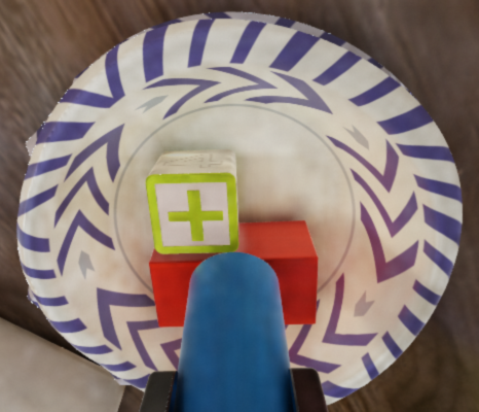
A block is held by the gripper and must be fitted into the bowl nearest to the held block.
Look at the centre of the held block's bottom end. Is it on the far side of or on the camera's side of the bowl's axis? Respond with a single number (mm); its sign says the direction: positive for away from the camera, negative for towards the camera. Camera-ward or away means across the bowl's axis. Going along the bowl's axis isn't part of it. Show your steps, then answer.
Leading end at (234, 286), bowl at (236, 261)
Gap along the axis ≈ 6.7 mm
Pushed straight in, it lands at (234, 275)
Its miss has a component of 14.3 px away from the camera
Scale that way ≈ 2.51 px/mm
Offset = 14.3 / 2.51 = 5.7 mm
Final answer: 5.7

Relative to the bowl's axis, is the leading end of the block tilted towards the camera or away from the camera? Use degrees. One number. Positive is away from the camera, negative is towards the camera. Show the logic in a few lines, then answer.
If it were straight, the block would be seen about 34° from end-on
It's seen about 42° from end-on
Its rear end leans 42 - 34 = 8° away from the camera, so its leading end points towards the camera
Final answer: -8

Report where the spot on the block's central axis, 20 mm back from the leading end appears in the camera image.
(234, 334)

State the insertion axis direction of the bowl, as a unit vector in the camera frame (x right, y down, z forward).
[0.05, -0.40, 0.92]

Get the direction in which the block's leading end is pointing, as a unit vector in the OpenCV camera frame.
[0.03, -0.52, 0.86]

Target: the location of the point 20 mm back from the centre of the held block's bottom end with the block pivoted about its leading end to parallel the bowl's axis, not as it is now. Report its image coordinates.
(233, 327)
